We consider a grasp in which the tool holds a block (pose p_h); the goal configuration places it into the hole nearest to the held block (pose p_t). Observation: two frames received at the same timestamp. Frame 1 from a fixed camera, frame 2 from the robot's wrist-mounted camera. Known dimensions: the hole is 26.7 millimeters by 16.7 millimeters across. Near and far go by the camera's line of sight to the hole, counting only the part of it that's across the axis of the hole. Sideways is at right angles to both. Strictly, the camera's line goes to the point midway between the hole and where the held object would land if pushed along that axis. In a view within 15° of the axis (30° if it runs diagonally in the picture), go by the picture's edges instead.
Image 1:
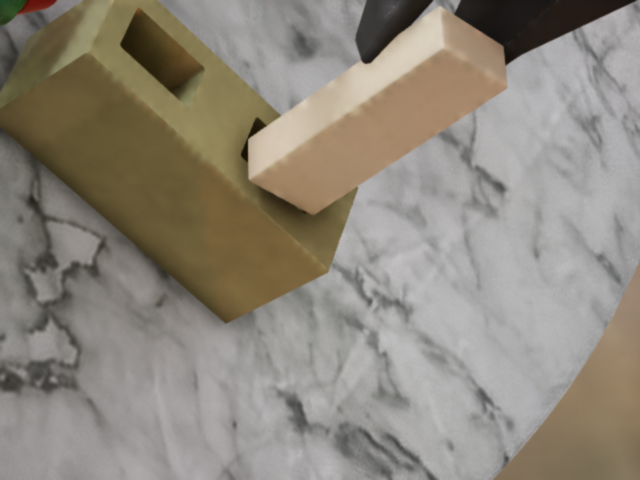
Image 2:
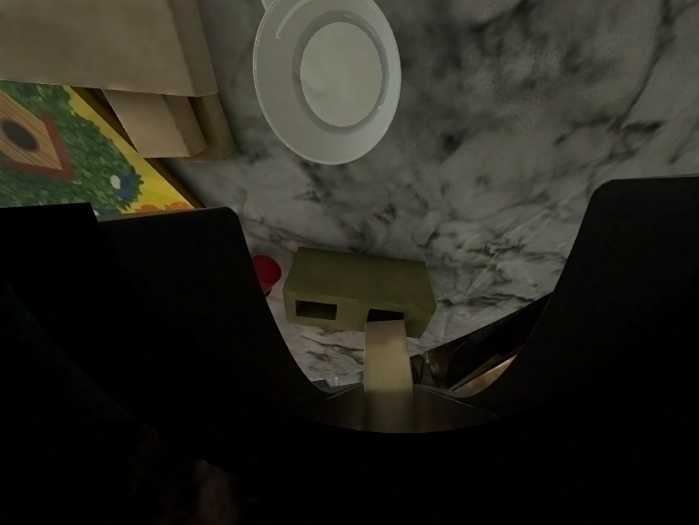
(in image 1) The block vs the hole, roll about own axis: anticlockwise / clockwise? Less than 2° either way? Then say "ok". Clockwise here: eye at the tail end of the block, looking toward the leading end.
anticlockwise

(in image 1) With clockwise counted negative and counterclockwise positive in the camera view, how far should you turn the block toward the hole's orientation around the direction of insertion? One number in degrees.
-17°

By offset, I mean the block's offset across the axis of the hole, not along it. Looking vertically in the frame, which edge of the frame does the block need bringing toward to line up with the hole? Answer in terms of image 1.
The top edge

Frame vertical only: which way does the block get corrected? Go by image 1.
Toward the top

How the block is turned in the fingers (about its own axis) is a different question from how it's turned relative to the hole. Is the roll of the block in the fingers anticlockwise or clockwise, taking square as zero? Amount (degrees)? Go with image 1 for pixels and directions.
anticlockwise, 5°

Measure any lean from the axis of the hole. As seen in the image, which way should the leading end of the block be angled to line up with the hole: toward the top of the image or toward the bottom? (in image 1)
top

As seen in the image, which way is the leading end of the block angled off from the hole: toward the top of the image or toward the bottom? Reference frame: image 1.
bottom

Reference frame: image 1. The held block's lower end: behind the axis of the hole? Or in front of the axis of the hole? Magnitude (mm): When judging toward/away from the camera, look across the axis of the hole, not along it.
in front, 6.1 mm

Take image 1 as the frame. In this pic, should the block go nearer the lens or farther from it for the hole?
Farther

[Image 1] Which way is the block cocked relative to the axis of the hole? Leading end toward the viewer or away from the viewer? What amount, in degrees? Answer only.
toward, 5°
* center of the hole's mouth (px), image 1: (281, 165)
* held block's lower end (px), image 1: (279, 177)
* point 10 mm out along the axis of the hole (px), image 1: (305, 152)
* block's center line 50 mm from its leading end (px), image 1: (406, 92)
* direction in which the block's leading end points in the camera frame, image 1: [-0.69, 0.44, 0.57]
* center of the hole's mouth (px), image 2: (387, 318)
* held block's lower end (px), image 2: (385, 327)
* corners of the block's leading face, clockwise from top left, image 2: (365, 321), (404, 318), (405, 334), (368, 336)
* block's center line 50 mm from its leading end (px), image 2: (389, 409)
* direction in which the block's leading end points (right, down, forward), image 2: [0.08, -0.56, 0.82]
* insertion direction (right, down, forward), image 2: [0.07, -0.65, 0.76]
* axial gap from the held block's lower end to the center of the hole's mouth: 2.5 mm
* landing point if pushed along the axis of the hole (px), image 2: (385, 324)
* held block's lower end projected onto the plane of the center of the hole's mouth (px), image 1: (273, 181)
